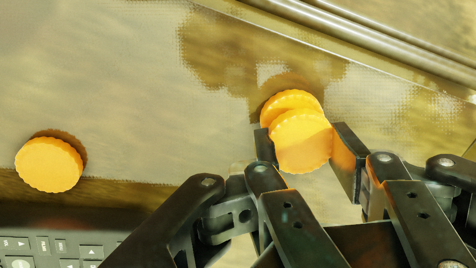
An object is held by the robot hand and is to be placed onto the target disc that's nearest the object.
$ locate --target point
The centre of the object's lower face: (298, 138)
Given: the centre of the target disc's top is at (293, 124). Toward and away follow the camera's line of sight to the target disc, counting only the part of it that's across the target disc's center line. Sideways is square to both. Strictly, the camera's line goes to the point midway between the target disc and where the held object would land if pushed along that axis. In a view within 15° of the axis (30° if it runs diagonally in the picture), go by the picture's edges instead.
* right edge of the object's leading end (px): (331, 127)
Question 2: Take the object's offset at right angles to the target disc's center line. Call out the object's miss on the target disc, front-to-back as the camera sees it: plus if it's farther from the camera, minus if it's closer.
+1.7 mm
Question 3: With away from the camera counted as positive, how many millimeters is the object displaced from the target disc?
1.7 mm
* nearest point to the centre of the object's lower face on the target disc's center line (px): (297, 135)
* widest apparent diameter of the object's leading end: 68 px
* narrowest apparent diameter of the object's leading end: 57 px
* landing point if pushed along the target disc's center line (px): (294, 126)
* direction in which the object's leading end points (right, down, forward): [-0.05, -0.49, 0.87]
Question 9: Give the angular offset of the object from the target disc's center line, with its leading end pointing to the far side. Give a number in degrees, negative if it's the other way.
1
